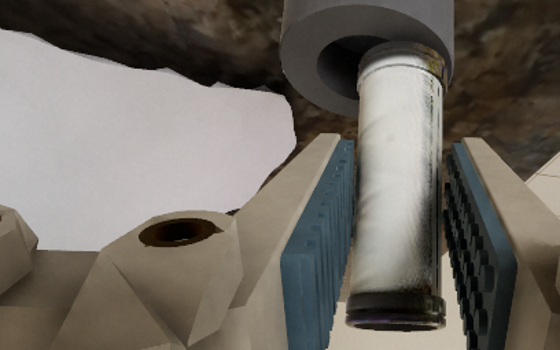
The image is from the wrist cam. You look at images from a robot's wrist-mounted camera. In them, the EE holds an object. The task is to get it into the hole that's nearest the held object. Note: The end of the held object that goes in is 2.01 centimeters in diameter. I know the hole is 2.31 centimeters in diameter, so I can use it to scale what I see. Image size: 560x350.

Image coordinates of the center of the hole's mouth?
[367, 72]
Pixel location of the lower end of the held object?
[402, 69]
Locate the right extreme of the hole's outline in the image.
[417, 75]
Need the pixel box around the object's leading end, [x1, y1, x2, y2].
[358, 38, 447, 95]
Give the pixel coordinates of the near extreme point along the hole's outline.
[366, 35]
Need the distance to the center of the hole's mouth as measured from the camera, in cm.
11.8 cm
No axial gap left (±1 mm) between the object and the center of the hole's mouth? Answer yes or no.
Yes
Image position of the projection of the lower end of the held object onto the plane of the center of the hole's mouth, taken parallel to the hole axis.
[402, 68]
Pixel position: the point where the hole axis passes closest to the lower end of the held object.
[367, 73]
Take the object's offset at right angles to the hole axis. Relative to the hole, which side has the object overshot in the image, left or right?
Right
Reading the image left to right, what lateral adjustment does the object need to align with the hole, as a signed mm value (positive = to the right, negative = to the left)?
-8.1 mm
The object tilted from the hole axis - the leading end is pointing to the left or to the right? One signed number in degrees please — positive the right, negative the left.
-1
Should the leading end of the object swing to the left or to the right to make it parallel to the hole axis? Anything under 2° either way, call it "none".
none
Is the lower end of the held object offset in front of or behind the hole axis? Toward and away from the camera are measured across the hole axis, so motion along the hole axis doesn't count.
In front
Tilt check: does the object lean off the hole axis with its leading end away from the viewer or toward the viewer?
Toward
